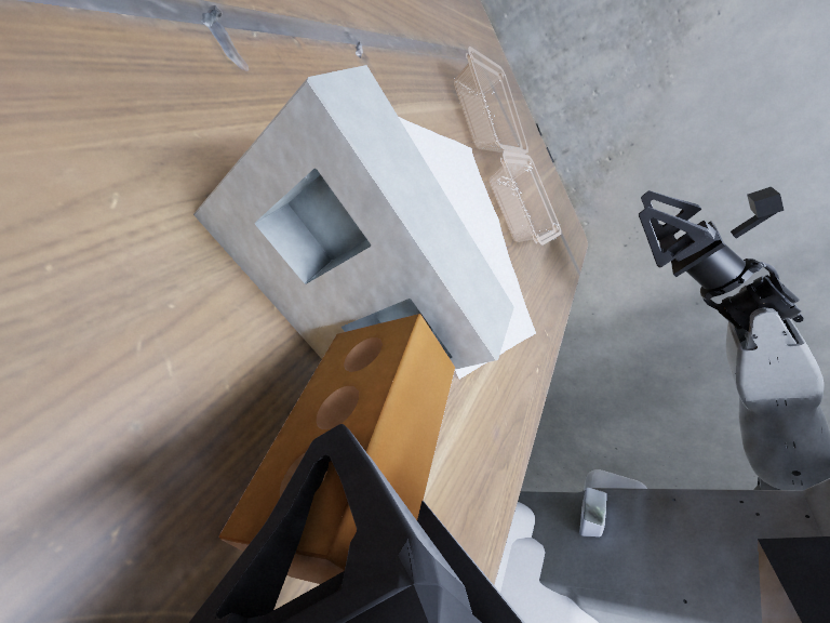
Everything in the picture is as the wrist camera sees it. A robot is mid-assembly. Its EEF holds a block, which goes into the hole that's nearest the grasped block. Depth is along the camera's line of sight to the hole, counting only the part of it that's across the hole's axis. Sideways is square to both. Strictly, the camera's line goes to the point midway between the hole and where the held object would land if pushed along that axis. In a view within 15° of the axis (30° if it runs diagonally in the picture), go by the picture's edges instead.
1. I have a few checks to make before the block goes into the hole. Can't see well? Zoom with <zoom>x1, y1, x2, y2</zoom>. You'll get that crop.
<zoom>140, 223, 540, 623</zoom>
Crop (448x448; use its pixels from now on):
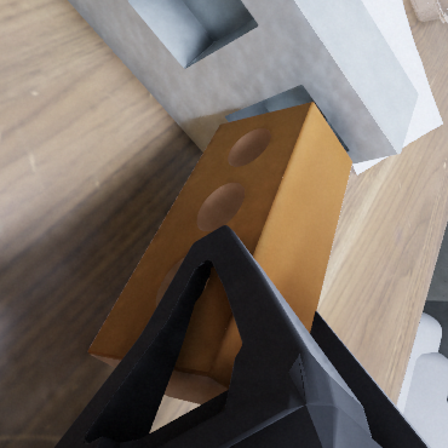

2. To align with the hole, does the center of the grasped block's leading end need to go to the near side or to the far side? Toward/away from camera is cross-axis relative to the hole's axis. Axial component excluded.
Far side

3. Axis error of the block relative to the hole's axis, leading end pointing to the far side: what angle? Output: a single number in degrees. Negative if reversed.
-1

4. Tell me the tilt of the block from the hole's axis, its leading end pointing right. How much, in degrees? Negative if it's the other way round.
-8

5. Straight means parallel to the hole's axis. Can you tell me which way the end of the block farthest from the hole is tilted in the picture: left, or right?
Right

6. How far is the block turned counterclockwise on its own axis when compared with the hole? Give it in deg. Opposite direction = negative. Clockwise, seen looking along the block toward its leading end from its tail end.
-8

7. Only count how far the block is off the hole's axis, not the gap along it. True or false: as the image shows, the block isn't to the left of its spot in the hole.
True

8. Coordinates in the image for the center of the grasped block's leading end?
(285, 141)

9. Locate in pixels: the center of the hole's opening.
(284, 132)

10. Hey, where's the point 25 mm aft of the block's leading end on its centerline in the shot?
(267, 185)

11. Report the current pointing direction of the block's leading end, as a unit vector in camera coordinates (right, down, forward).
[0.26, -0.67, 0.70]

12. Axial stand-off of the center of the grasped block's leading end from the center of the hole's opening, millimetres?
6.8 mm

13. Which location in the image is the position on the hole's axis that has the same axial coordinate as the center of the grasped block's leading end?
(278, 142)

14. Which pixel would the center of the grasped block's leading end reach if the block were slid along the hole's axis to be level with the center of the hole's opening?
(291, 132)

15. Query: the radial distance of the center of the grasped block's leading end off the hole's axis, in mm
4.2 mm
